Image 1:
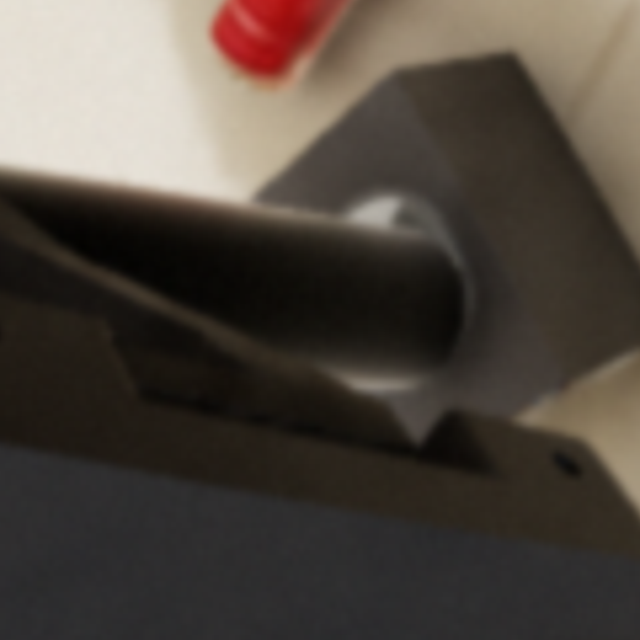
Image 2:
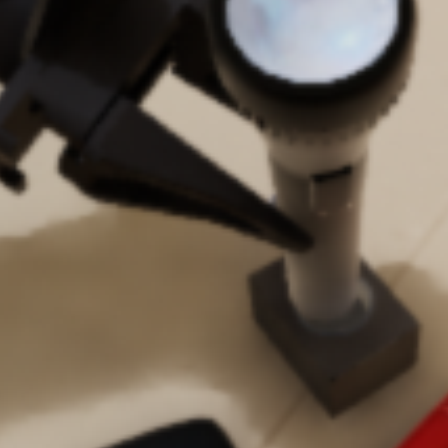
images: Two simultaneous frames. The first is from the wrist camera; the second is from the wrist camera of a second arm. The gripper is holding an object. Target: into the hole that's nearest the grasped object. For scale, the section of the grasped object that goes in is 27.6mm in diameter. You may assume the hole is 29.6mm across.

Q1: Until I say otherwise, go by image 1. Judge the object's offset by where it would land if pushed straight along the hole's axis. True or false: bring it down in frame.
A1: False

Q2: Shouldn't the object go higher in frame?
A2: Yes

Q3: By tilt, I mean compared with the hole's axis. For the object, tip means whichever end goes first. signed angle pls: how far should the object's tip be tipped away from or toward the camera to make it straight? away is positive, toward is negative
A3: -6°

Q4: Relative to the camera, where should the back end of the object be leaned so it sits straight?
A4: Away from the camera

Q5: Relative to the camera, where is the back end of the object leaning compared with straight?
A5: Toward the camera

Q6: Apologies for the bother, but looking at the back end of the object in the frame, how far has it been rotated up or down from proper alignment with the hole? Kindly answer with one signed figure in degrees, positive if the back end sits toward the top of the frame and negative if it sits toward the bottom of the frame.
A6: +14°

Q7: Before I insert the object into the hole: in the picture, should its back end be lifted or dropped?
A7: Dropped

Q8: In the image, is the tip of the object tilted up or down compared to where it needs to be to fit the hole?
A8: down

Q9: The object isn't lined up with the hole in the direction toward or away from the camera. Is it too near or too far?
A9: Too near

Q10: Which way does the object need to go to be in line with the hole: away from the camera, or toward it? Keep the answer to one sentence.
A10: It needs to go away from the camera.

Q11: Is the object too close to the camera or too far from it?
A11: Too close
